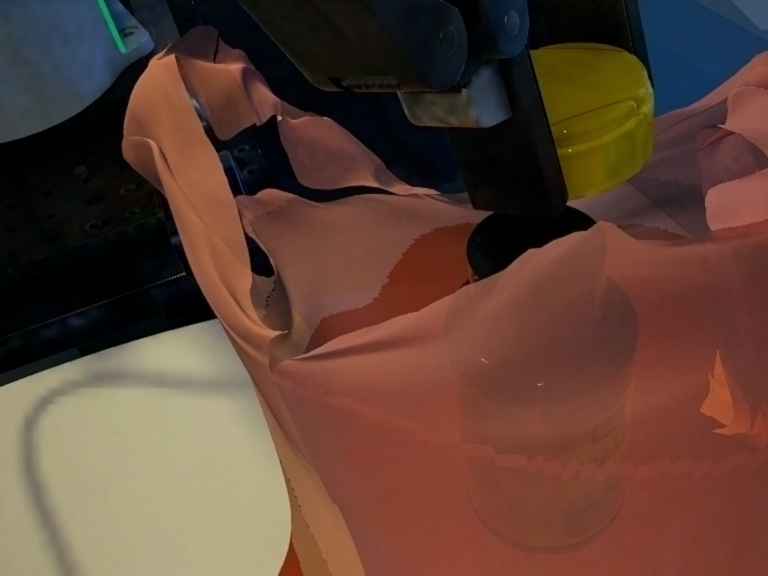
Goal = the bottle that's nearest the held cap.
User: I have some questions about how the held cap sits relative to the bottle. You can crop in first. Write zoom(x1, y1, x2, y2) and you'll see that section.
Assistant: zoom(420, 40, 760, 380)
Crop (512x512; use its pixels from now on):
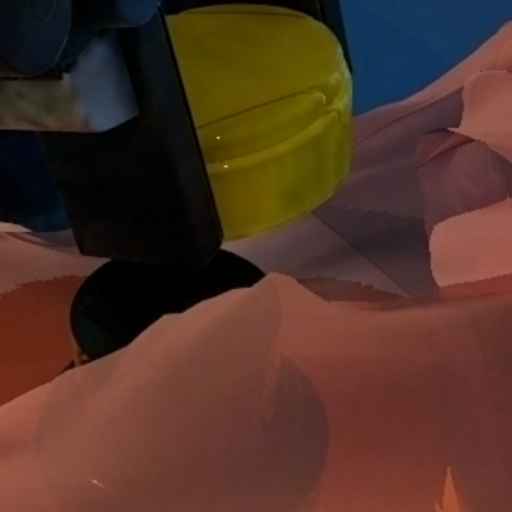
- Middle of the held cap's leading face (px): (216, 165)
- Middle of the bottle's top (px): (174, 310)
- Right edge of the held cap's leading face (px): (351, 146)
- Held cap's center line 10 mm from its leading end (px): (208, 108)
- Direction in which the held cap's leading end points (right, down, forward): [0.25, 0.73, 0.63]
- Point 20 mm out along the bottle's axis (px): (170, 210)
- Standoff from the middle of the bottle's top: 16.5 mm
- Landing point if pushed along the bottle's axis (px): (217, 246)
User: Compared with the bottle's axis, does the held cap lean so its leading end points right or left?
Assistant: Right
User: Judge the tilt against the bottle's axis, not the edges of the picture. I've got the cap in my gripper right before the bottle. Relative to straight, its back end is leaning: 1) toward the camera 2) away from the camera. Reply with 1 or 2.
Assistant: 2
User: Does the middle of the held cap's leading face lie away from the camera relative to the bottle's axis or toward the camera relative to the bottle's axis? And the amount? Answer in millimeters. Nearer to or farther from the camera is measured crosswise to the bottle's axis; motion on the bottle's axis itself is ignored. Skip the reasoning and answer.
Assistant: Away, 14.8 mm
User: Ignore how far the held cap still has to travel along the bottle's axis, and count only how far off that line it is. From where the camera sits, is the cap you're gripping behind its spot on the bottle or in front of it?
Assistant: Behind
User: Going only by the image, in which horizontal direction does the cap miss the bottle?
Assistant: Rightward
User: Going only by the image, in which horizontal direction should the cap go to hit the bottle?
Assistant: Leftward
